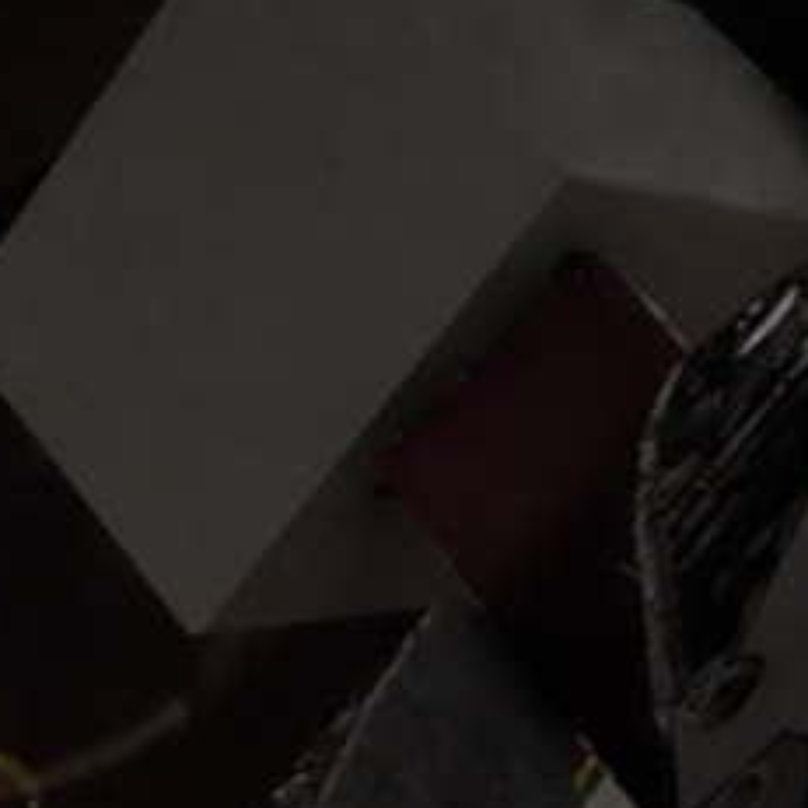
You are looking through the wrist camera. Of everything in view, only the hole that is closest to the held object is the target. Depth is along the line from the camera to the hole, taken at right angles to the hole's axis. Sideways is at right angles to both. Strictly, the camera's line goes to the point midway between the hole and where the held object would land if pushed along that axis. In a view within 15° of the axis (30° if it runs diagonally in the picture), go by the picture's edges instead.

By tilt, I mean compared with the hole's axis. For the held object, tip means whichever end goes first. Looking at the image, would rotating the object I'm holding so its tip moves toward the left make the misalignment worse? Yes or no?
No

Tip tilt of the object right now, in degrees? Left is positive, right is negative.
-3°

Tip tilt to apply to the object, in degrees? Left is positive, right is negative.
+3°

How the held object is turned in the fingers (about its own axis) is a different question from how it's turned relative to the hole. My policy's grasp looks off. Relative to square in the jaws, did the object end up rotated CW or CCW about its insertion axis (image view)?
CW

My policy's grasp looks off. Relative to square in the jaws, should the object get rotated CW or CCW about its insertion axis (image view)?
CCW

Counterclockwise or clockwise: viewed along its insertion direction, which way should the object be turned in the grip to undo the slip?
It should be turned counterclockwise in the grip.

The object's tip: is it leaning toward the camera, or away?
away

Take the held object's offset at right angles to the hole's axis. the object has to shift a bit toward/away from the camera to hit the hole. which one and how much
away, 5.8 mm

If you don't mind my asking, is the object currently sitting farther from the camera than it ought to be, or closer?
closer

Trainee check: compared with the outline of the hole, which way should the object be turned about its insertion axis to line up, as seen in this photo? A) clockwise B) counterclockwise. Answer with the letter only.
B

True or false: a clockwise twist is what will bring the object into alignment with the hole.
False

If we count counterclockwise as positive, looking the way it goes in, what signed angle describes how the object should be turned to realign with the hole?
14°
